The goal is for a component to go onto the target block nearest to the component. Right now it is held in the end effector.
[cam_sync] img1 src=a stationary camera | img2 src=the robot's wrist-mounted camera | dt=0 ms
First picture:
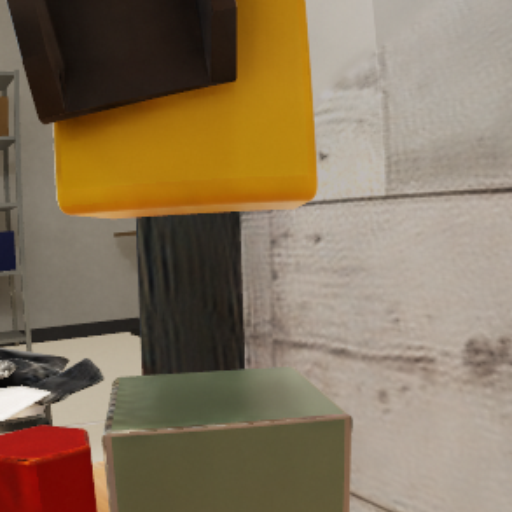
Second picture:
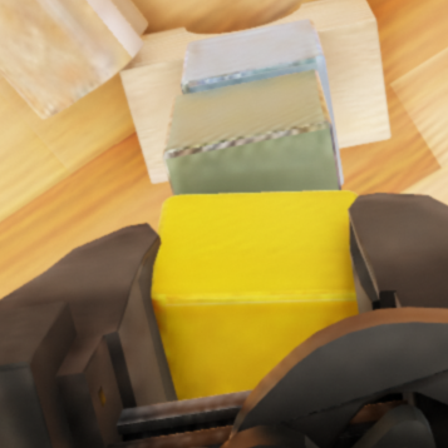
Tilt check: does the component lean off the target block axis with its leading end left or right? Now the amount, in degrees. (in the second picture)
0°
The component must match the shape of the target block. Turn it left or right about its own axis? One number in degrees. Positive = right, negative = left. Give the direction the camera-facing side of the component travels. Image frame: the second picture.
-10
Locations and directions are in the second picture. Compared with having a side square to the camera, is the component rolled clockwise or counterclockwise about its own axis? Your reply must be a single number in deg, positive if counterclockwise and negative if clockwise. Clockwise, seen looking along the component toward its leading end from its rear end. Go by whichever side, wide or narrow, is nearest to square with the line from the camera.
-1
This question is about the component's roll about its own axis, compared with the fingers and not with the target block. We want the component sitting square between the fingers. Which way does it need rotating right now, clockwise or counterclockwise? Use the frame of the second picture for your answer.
It needs rotating counterclockwise, by 9°.
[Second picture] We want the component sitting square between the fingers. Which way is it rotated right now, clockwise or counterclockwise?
Right now it's rotated clockwise, by 9°.
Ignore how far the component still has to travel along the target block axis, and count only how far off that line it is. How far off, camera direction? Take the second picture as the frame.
2 mm too close to the camera.
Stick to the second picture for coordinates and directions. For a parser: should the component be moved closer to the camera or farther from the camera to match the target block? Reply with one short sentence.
It should be moved farther from the camera.
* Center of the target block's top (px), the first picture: x=216, y=393
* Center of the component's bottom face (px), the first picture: x=195, y=210
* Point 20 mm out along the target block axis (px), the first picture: x=209, y=244
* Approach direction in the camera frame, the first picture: [0.04, 0.99, 0.17]
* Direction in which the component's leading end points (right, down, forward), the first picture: [0.05, 0.98, 0.17]
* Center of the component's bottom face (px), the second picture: x=263, y=275
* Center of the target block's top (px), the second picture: x=261, y=212
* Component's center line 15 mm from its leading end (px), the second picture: x=265, y=330
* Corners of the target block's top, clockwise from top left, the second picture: x=159, y=153, x=332, y=120, x=355, y=267, x=198, y=294
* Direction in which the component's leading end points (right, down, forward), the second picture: [-0.03, -0.52, 0.86]
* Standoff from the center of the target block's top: 25 mm
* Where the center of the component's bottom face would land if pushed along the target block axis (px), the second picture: x=259, y=204
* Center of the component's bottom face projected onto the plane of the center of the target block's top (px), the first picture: x=203, y=394
